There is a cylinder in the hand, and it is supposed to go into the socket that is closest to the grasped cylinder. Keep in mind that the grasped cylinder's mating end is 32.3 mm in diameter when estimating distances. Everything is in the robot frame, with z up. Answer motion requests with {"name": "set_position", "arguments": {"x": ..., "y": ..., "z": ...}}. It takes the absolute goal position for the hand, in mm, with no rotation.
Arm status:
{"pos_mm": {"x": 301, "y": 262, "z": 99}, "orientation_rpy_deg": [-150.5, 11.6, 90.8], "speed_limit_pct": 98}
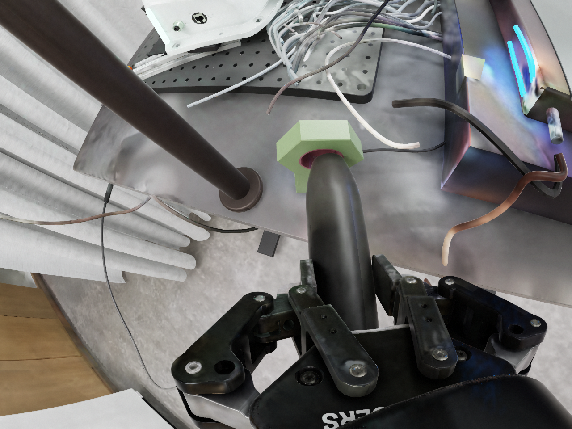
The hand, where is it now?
{"x": 301, "y": 262, "z": 99}

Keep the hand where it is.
{"name": "set_position", "arguments": {"x": 301, "y": 262, "z": 99}}
